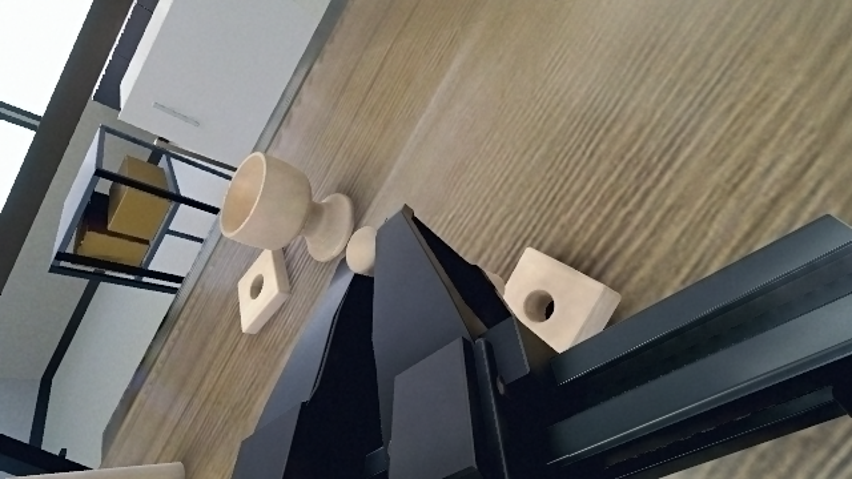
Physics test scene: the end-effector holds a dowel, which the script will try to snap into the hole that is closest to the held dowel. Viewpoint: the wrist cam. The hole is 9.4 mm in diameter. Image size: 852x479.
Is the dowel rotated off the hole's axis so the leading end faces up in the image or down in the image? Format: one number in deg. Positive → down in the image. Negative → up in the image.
-1
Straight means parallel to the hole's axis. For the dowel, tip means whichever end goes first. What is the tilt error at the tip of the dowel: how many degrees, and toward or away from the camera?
4° away from the camera
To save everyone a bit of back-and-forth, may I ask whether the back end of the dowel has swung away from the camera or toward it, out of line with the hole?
Toward
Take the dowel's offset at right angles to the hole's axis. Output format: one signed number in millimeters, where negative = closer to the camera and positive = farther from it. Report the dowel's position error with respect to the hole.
4.1
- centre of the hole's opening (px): (538, 305)
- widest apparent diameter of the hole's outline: 33 px
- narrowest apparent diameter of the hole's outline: 30 px
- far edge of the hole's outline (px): (524, 300)
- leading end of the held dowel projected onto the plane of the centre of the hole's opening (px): (526, 302)
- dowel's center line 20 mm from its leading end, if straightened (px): (446, 273)
